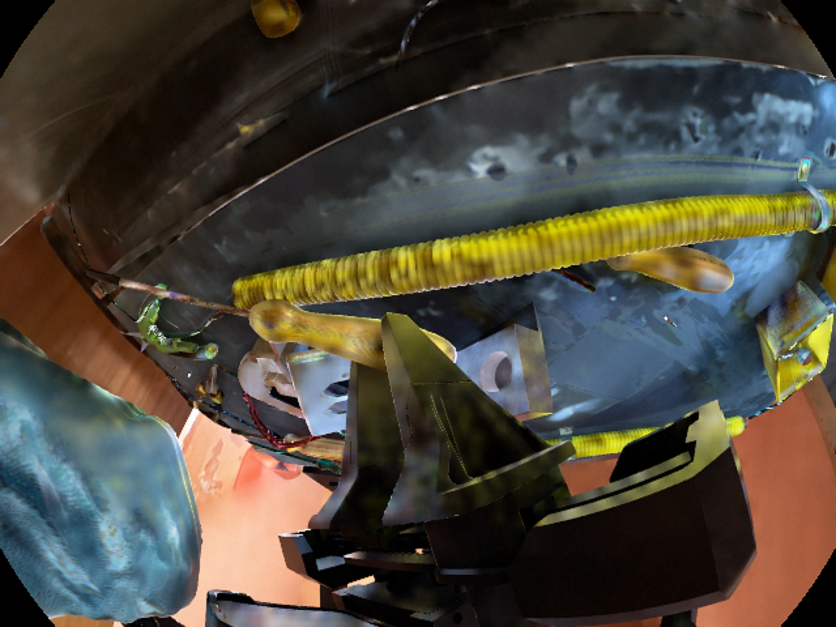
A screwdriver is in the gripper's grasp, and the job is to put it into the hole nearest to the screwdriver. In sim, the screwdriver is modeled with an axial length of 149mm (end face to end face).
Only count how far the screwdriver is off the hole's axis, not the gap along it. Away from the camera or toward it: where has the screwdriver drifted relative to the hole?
Toward it
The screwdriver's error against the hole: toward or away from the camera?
Toward
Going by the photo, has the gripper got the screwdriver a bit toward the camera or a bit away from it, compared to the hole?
A bit toward the camera, 2.8 mm.
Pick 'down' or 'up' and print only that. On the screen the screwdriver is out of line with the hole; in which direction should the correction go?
down
